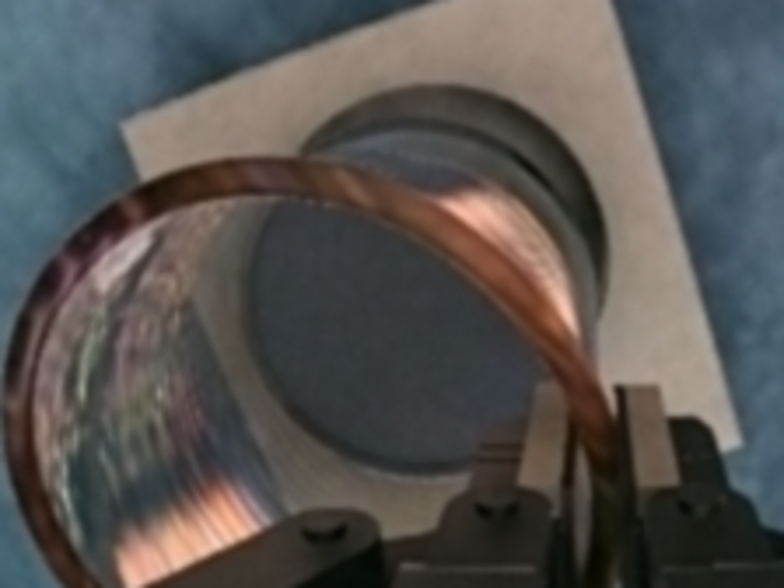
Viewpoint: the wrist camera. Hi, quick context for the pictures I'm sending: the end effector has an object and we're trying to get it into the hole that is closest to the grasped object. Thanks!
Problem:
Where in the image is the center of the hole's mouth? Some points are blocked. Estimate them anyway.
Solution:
(435, 263)

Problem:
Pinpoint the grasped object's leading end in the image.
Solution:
(415, 303)

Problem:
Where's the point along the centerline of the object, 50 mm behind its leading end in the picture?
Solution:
(361, 379)

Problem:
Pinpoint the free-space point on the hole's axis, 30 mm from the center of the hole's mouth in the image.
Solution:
(429, 303)

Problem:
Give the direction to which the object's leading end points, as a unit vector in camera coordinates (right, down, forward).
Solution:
[0.02, -0.29, 0.96]

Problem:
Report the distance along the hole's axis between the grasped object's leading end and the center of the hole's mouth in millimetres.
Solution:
Can't tell exactly from this far: probably 0 to 27 mm. A closer look would help.

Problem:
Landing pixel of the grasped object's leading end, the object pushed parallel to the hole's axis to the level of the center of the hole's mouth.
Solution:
(419, 282)

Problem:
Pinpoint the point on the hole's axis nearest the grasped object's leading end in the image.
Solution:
(432, 282)

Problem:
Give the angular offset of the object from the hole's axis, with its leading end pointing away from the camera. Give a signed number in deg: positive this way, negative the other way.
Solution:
+1

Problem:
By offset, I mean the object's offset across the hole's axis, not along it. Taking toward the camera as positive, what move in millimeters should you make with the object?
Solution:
5 mm

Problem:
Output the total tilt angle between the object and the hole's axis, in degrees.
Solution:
8°
